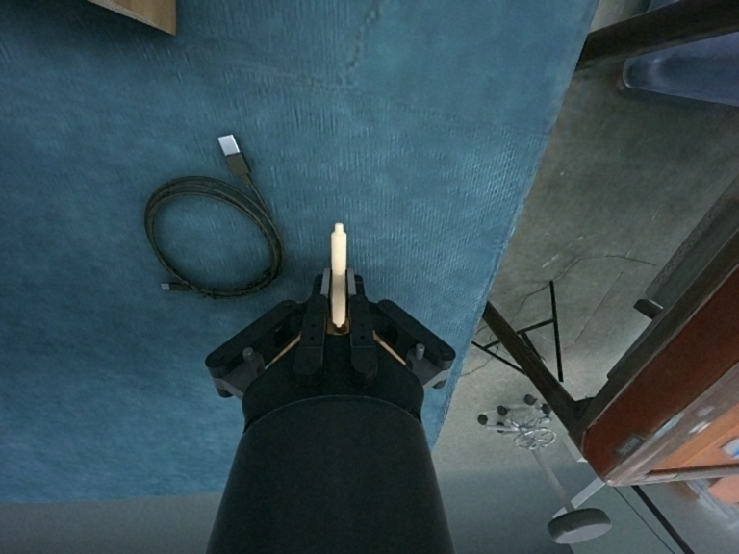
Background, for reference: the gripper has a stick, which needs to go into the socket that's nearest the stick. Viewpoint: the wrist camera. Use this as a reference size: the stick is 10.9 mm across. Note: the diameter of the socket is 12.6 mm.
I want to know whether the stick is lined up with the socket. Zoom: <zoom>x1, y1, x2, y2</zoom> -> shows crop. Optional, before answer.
<zoom>290, 270, 390, 370</zoom>
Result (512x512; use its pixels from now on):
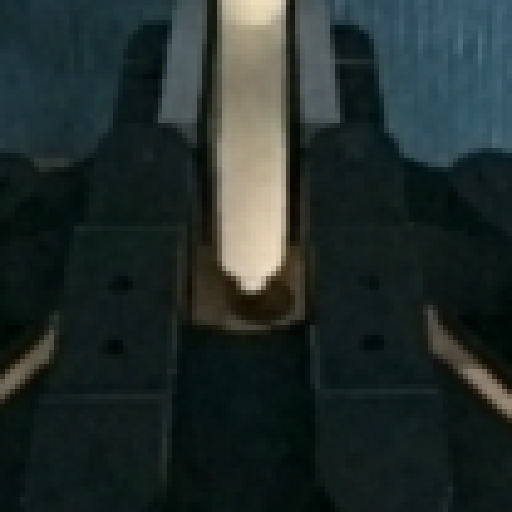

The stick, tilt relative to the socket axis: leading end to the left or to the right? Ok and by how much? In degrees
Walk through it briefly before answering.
Leading end at [251, 285]
50 mm back along its center line: [252, 54]
If it were straight, that would be at [262, 48]
The difference has a component of 9.4 px to the left
At about 6.25 px/mm, that's 9.4 / 6.25 = 1.5 mm
Its tail end leans asin(1.5 / 50) = 2° that way, so its leading end points to the right
So: 2° right

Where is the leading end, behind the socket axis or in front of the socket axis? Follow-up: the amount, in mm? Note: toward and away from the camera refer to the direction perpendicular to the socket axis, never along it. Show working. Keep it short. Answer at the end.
Leading end at [251, 285], socket at [261, 300]
Gap along the axis ≈ 1.4 mm
Pushed straight in, it lands at [251, 290]
Its miss has a component of 8.9 px away from the viewer
Scale that way ≈ 3.76 px/mm
Offset = 8.9 / 3.76 = 2.4 mm
So: 2.4 mm behind

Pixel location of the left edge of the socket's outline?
[225, 299]

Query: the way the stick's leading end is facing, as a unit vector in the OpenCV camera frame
[-0.07, 0.84, 0.54]

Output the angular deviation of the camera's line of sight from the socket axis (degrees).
48

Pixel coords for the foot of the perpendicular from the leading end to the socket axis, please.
[261, 294]
